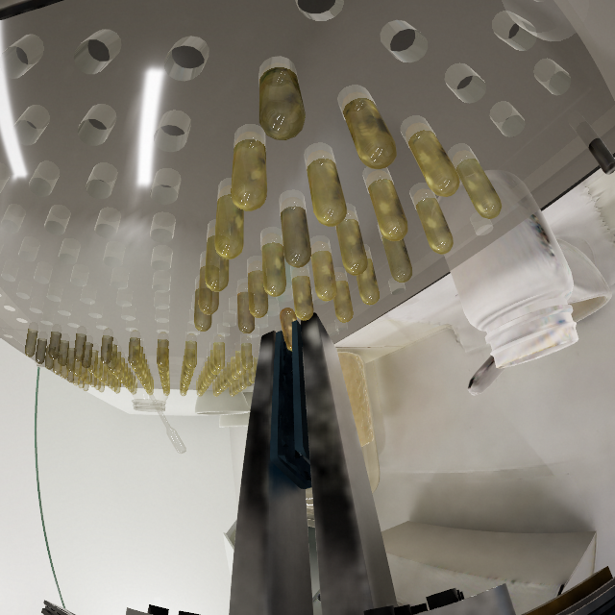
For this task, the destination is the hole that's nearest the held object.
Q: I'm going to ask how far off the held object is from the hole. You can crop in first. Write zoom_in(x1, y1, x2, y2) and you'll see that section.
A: zoom_in(240, 280, 340, 380)
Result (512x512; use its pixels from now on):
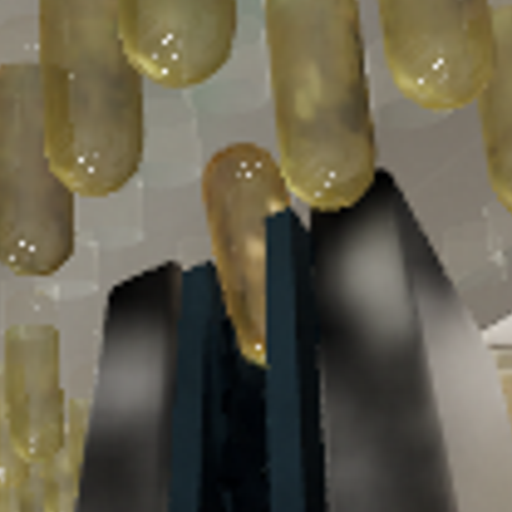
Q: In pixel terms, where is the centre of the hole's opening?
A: (228,97)
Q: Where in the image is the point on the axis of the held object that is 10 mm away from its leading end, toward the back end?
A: (259,254)
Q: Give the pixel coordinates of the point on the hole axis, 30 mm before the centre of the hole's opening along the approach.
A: (265,498)
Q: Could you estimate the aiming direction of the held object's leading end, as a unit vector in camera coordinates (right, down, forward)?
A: [-0.21, -0.69, 0.69]
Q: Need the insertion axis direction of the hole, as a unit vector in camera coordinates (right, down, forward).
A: [-0.11, -0.92, 0.38]
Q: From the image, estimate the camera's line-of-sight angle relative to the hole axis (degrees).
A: 66°
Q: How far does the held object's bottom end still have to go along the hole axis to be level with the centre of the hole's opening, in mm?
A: 3.9 mm
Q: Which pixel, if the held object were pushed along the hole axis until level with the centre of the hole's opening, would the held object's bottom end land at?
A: (231,106)
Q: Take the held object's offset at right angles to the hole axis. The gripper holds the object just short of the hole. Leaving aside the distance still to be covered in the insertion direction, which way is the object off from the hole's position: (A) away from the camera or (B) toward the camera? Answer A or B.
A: A
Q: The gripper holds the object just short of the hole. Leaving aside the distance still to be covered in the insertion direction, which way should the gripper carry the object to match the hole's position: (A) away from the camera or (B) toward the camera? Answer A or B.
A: B
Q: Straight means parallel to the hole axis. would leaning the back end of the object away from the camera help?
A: yes
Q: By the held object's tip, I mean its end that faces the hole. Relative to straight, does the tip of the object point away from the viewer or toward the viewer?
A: away
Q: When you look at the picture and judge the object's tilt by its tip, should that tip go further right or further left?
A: The tip should go further right.
